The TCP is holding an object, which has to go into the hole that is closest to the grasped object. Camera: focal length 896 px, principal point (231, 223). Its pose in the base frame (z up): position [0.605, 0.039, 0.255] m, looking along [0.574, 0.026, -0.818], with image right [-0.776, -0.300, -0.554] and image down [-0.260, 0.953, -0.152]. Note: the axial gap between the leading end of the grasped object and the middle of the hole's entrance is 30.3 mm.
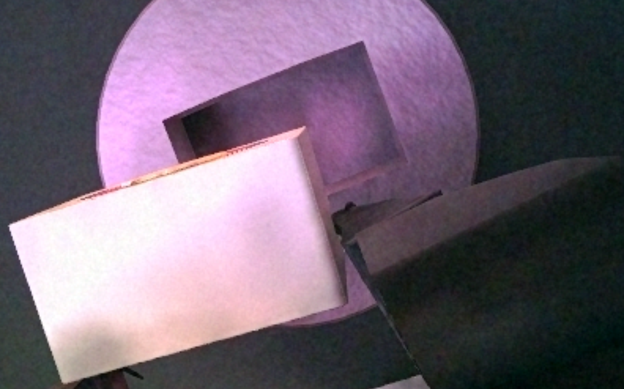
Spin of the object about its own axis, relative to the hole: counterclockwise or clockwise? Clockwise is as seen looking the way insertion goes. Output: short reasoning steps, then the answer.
Across its leading end, its midline runs from (193, 161) to (233, 284)
Matched to the hole, that would run from (189, 162) to (237, 283)
So it's rolled about 4° clockwise
Answer: clockwise
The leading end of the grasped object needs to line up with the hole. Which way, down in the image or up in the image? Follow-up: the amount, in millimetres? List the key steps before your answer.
Leading end at (213, 223), hole at (283, 141)
Gap along the axis ≈ 30.3 mm
Pushed straight in, it lands at (233, 202)
Its miss has a component of 61.5 px down in the image
Scale that way ≈ 5.09 px/mm
Offset = 61.5 / 5.09 = 12.1 mm
Answer: 12.1 mm up
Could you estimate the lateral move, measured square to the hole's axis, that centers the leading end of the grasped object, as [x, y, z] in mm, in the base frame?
[-6.1, -14.3, -1.4]
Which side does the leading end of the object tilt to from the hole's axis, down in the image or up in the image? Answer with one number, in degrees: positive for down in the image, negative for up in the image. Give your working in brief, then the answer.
Leading end at (213, 223)
30 mm back along its center line: (183, 254)
If it were straight, that would be at (183, 254)
The difference has a component of 0.3 px down in the image
At about 7.5 px/mm, that's 0.3 / 7.5 = 0.0 mm
Its rear end leans asin(0.0 / 30) = 0° that way
Answer: 0
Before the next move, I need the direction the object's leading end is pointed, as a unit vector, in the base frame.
[0.51, -0.14, -0.85]
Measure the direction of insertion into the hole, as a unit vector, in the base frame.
[0.52, -0.14, -0.85]
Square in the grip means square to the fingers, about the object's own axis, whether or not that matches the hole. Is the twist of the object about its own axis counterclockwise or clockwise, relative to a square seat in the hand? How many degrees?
8 degrees clockwise
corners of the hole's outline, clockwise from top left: (161, 118), (362, 38), (409, 164), (208, 239)
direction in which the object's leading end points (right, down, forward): [0.11, -0.14, 0.98]
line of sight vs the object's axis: 11 degrees
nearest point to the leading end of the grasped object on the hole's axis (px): (273, 150)
